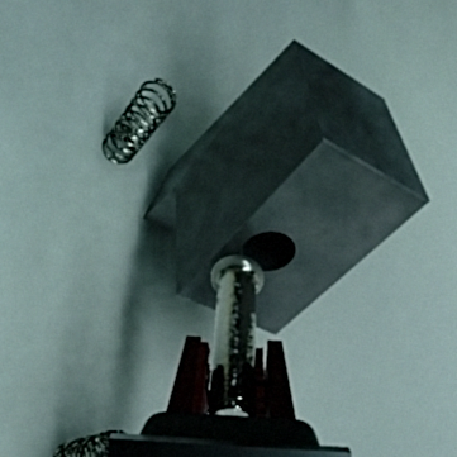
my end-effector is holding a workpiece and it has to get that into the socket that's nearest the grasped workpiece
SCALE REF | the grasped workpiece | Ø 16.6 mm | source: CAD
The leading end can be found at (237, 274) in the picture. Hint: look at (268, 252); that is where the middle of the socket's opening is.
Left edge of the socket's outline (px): (240, 255)
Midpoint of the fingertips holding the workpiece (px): (232, 374)
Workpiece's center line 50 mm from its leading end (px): (232, 393)
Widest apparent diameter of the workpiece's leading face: 52 px
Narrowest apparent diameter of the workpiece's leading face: 40 px
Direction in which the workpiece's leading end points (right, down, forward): [0.07, -0.58, 0.81]
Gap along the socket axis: 7.4 mm
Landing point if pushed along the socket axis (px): (235, 258)
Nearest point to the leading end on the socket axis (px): (270, 268)

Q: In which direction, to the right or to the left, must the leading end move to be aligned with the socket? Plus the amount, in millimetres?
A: Right, 10.7 mm

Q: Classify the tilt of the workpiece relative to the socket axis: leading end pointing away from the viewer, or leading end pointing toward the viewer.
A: Away

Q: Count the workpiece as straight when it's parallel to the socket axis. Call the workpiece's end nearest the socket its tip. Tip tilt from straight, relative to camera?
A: 9° away from the camera.

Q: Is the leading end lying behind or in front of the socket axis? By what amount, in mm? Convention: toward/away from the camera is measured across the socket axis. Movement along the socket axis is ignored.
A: Behind, 0.9 mm

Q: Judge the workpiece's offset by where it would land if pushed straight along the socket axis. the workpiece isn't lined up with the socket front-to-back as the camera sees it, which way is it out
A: back, away from the camera

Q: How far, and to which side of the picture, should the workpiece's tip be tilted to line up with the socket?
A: 5° to the left

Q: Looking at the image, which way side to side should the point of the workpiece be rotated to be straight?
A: Left
